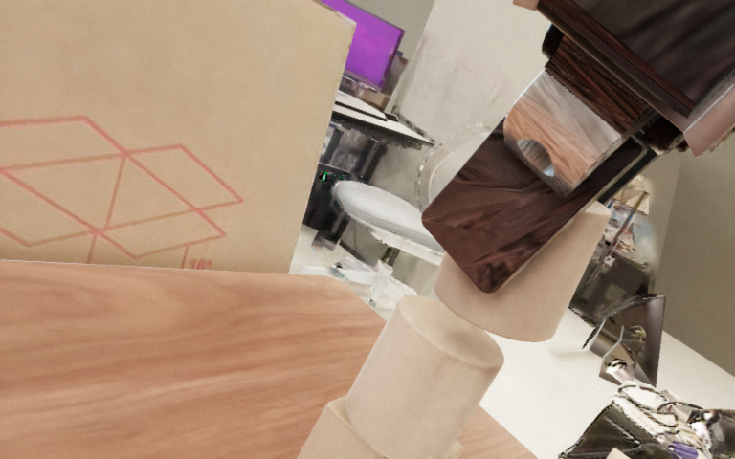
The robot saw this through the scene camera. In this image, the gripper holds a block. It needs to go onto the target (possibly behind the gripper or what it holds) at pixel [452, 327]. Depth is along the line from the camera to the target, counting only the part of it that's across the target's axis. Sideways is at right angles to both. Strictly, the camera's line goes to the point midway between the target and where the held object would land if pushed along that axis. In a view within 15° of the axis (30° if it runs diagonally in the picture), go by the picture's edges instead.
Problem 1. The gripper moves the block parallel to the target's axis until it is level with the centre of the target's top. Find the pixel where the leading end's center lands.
(470, 342)
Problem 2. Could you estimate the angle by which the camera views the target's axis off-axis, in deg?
71.1
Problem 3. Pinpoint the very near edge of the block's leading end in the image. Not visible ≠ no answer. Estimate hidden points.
(481, 330)
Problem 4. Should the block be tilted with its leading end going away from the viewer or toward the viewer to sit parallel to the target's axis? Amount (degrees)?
6.8° toward
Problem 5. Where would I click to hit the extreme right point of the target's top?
(506, 361)
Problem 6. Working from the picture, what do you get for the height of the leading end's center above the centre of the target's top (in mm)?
10.1
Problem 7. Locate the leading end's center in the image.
(492, 306)
